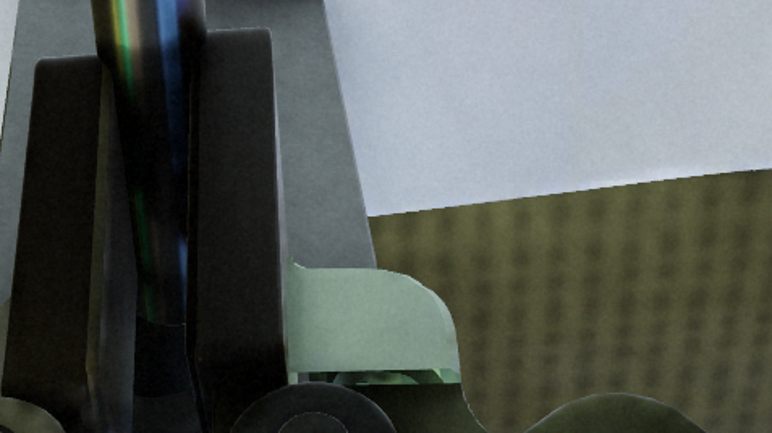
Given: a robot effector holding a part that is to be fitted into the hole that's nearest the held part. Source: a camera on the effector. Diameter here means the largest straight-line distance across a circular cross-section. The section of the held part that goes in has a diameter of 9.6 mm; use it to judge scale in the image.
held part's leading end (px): [176, 298]
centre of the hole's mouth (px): [149, 352]
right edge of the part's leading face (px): [227, 295]
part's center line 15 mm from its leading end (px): [164, 169]
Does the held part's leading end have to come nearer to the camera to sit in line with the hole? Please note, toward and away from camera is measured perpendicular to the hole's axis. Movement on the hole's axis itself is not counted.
yes
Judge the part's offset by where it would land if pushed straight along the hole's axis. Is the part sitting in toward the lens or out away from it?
out
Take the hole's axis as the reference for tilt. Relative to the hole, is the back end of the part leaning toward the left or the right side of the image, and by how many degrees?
Toward the left side, 7 degrees
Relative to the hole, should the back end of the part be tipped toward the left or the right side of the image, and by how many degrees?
Toward the right side, 7 degrees
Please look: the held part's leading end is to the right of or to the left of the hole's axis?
right
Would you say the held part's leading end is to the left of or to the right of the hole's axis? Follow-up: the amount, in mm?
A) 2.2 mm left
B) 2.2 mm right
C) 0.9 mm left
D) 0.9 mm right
B
